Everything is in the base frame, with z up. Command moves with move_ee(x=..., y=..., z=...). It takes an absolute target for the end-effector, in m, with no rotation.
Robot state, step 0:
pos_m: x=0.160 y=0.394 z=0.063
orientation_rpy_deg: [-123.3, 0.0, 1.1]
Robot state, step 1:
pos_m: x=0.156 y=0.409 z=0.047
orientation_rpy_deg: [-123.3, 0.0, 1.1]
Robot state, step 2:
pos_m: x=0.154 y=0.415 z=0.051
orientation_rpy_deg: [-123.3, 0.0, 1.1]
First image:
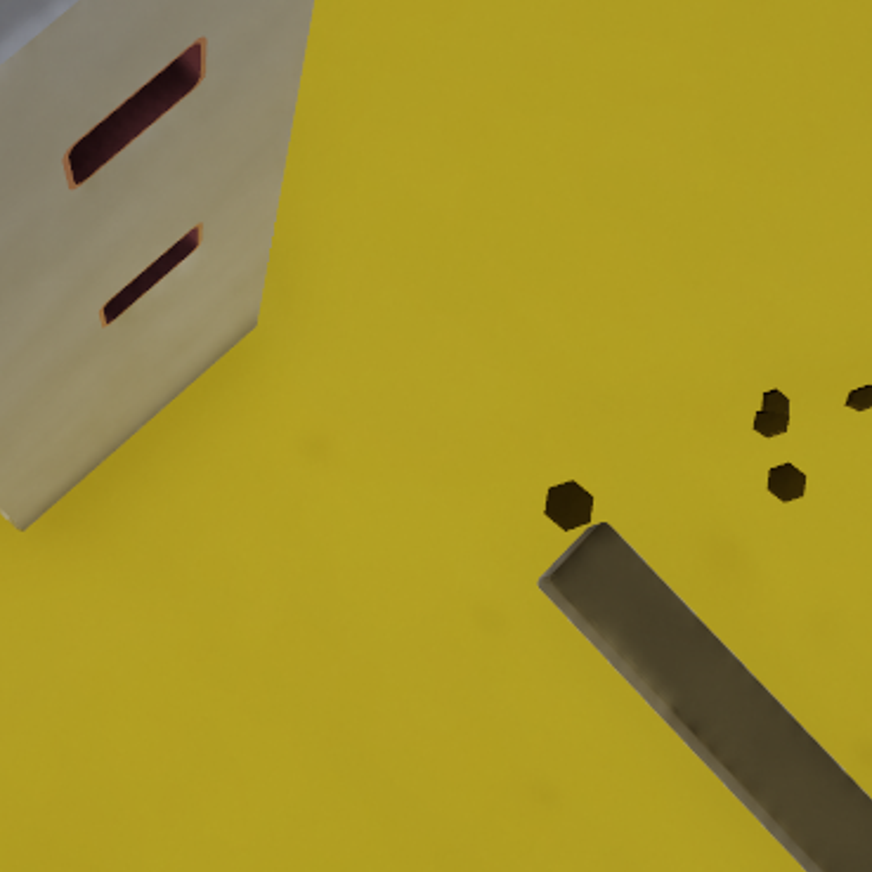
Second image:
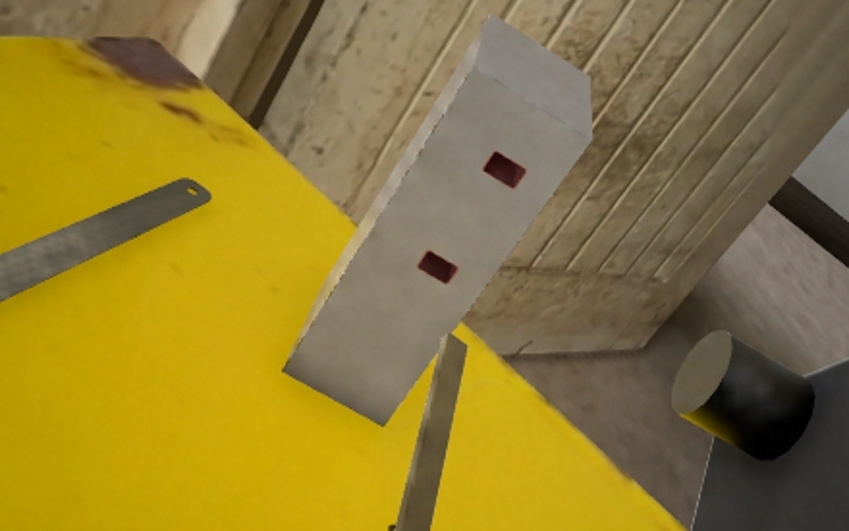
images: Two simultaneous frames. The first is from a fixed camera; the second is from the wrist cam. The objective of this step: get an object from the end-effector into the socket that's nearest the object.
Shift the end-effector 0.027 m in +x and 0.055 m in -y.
move_ee(x=0.181, y=0.360, z=0.051)
